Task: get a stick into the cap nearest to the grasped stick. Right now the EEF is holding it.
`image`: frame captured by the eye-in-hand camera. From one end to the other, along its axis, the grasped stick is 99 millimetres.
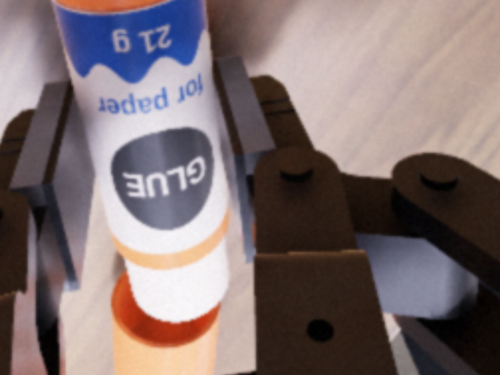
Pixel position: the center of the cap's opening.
[166, 297]

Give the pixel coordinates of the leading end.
[180, 277]

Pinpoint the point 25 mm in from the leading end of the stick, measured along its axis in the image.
[167, 205]

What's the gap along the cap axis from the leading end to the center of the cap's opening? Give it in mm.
6.6 mm

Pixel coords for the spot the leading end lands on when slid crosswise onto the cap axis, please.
[166, 279]

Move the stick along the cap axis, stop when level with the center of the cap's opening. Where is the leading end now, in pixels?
[179, 295]

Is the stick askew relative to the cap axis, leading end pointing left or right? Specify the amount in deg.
8 degrees right

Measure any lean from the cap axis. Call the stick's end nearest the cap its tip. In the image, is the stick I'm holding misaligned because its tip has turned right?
Yes

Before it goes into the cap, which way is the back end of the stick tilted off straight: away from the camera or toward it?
The back end is tilted 3° toward the camera.

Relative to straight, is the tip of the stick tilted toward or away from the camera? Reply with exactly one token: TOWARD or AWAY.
AWAY

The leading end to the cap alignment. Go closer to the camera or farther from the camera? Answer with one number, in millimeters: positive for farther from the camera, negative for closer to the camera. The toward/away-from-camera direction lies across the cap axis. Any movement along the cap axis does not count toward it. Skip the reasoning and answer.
-0.8
